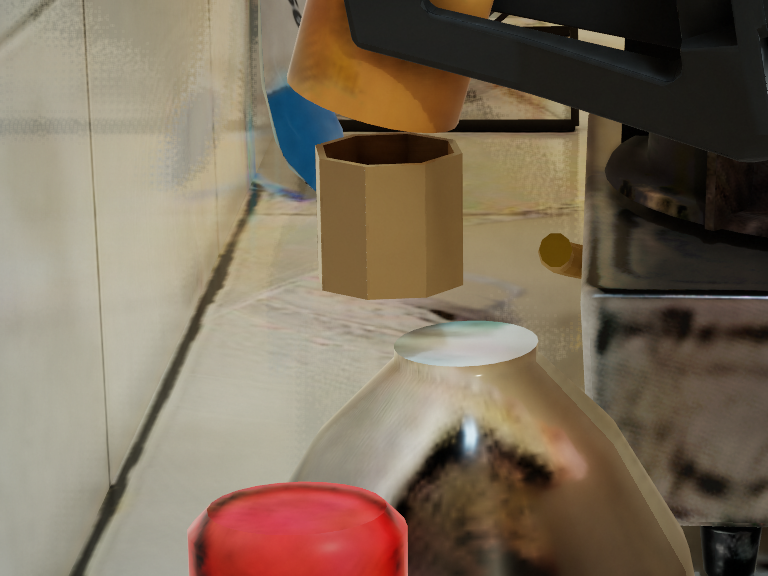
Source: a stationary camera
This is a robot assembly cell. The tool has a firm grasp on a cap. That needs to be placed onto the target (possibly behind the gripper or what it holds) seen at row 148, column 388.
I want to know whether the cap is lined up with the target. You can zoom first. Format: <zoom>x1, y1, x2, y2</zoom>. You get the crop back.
<zoom>250, 0, 590, 340</zoom>
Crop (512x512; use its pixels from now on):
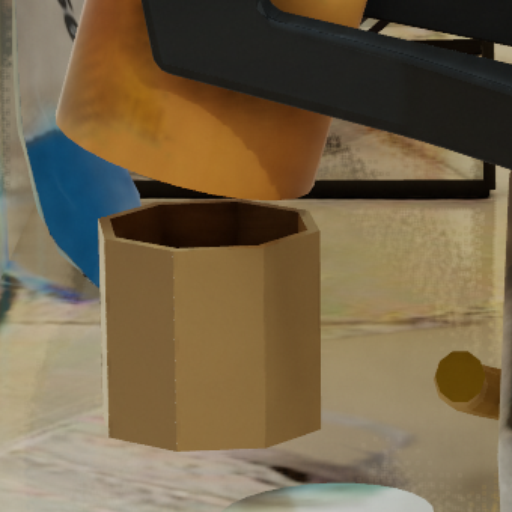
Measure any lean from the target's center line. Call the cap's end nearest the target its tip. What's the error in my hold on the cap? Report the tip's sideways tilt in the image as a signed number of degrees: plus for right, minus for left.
-16.1°
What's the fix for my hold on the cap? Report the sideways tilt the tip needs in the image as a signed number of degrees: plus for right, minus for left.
16.1°
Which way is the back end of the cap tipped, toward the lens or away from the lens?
Toward the lens
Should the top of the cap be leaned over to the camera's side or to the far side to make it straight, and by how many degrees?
To the far side, 3.8 degrees.
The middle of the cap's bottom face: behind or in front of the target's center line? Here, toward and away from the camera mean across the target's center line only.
Behind
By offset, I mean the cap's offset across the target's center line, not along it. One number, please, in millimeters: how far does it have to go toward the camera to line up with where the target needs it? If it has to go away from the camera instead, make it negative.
+8.3 mm
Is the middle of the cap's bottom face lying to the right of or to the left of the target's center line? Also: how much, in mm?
2.8 mm left
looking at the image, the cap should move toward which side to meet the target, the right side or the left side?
the right side
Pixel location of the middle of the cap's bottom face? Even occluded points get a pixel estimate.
[184, 150]
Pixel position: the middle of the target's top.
[208, 224]
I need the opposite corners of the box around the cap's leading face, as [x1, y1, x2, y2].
[55, 101, 313, 200]
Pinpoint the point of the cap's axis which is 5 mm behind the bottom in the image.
[195, 113]
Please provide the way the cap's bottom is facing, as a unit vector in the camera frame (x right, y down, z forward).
[-0.26, 0.90, 0.34]
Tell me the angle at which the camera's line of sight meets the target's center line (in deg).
76.7
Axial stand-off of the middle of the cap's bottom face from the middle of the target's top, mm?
7.6 mm
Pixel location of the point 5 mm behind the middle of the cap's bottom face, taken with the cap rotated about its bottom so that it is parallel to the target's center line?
[184, 111]
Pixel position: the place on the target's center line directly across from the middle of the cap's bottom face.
[207, 164]
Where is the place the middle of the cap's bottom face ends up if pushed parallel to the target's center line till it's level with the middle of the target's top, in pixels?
[185, 209]
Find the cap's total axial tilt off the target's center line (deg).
16.6
